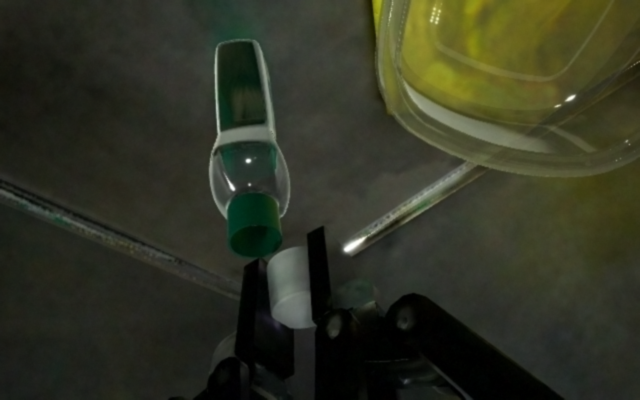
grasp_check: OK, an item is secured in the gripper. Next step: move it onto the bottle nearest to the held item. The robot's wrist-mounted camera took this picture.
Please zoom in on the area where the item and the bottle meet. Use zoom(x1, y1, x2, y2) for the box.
zoom(150, 110, 400, 360)
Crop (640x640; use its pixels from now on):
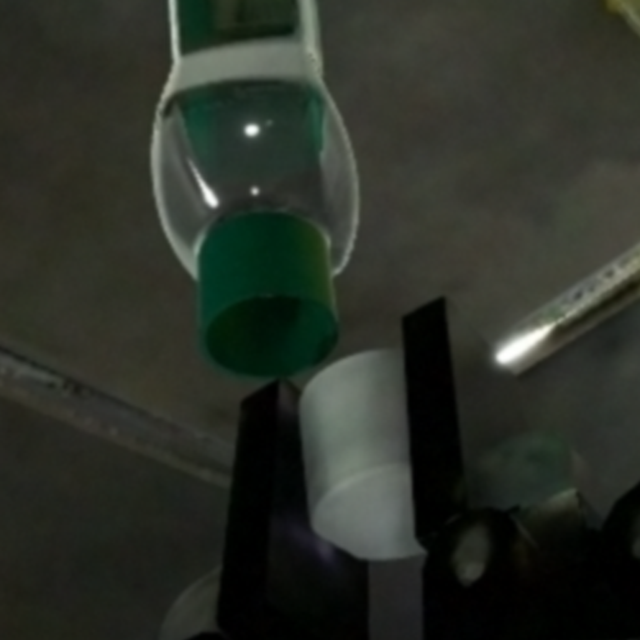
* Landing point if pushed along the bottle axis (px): (369, 336)
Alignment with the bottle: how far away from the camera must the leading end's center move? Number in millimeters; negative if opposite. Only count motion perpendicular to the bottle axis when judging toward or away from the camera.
-3
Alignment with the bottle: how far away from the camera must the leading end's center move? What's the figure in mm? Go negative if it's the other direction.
-3
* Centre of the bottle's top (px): (269, 337)
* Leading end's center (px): (379, 400)
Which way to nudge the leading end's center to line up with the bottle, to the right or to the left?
Left
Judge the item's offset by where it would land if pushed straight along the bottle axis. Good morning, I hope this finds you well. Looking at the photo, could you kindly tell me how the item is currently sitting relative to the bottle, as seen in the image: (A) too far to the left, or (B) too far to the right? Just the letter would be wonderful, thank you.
B
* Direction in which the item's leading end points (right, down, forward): [-0.17, -0.69, 0.71]
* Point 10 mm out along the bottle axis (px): (273, 392)
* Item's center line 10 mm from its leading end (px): (389, 459)
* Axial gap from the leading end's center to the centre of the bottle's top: 12 mm
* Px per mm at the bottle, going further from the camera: 4.4
